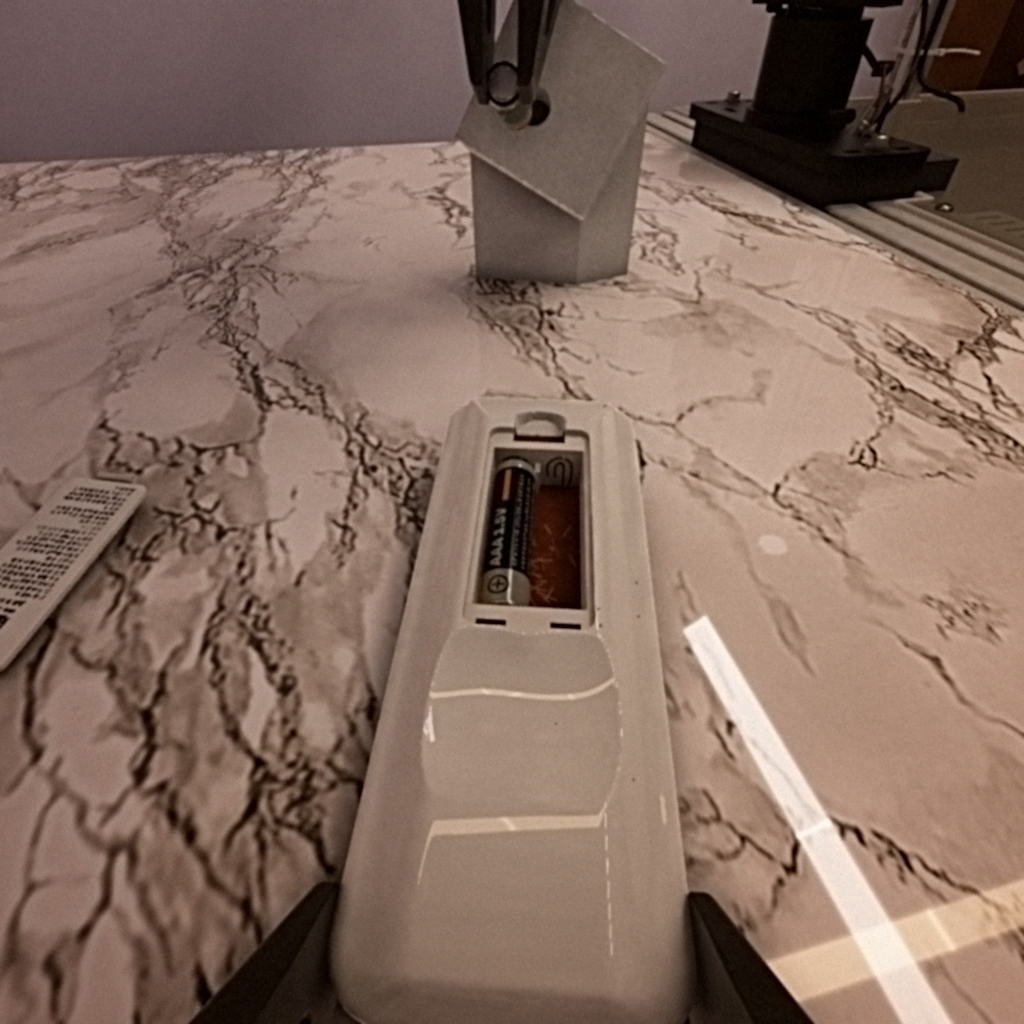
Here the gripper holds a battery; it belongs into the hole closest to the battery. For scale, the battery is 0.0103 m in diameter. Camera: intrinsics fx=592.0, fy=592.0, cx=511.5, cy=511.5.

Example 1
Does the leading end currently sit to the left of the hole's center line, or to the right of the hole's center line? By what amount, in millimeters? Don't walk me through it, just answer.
left, 4.8 mm
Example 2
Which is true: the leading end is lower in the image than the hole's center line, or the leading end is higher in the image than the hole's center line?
lower
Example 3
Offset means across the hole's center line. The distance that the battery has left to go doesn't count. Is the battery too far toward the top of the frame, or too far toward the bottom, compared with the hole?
Too far toward the bottom
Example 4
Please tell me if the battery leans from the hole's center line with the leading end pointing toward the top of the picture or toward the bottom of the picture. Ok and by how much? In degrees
0°
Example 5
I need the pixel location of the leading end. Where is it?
(516,112)
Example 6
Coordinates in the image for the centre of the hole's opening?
(533,105)
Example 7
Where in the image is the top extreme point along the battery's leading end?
(516,94)
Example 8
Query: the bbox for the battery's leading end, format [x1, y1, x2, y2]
[501, 94, 532, 131]
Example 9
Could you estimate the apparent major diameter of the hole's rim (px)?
41 px
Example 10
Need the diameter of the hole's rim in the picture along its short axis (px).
34 px
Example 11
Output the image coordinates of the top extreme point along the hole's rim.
(534,85)
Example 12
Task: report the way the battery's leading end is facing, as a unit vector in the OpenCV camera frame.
[0.09, -0.42, 0.90]
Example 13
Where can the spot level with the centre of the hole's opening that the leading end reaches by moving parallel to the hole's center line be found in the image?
(520,121)
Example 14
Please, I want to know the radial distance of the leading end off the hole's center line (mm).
6.7 mm
